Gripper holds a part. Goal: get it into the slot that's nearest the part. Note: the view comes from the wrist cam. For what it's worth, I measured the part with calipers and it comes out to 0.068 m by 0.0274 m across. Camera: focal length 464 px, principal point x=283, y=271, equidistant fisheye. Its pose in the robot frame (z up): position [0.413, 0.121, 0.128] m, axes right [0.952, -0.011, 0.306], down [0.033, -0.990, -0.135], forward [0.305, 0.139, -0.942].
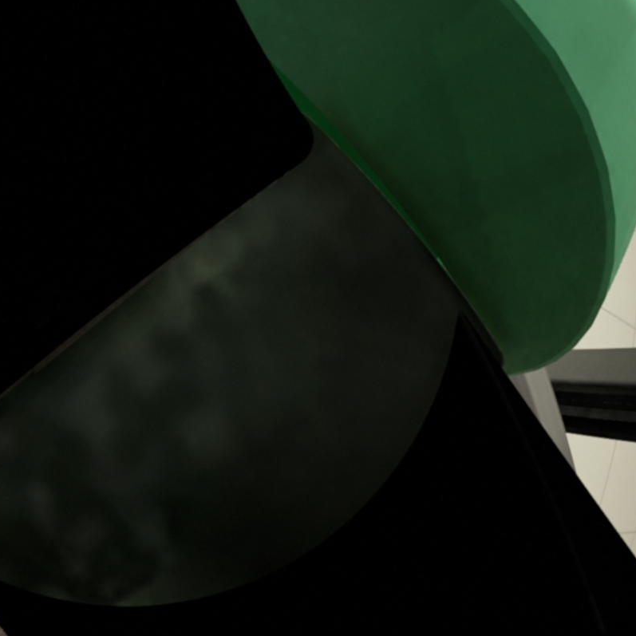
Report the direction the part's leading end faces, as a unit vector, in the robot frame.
[0.72, 0.69, 0.06]

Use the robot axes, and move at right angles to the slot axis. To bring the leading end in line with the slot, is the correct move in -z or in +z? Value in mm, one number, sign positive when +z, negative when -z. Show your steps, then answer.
Move down in the image ≈ -19.2 mm, along [0.67, -0.73, 0.13]
Move away from the camera ≈ 5.1 mm, along [0.09, -0.10, -0.99]
z: -19.2 × 0.13 + 5.1 × -0.99 = -7.5 mm
Answer: -7.5

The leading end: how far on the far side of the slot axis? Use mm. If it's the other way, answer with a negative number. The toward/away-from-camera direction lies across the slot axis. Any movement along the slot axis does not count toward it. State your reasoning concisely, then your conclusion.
Leading end at x=391, y=245, slot at x=326, y=182
Gap along the axis ≈ 2.1 mm
Pushed straight in, it lands at x=397, y=239
Its miss has a component of 12.1 px toward the camera
Scale that way ≈ 2.38 px/mm
Offset = 12.1 / 2.38 = 5.1 mm
Answer: -5.1

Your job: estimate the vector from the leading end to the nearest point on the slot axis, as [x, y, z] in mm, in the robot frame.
[-12.5, 13.5, -7.6]

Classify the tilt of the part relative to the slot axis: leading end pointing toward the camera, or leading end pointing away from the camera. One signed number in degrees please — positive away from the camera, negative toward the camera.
-4

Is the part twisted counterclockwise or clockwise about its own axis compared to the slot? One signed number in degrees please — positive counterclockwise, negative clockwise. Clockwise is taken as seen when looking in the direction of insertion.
0

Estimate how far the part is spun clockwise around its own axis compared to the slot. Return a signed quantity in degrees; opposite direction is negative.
0

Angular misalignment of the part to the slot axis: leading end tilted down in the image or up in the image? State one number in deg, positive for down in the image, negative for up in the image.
-1

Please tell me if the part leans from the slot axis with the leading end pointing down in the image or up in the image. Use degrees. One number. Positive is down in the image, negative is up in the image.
-1
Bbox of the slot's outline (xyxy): [206, 18, 474, 310]
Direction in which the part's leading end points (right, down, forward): [0.69, -0.67, 0.26]
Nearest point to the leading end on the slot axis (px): x=320, y=188
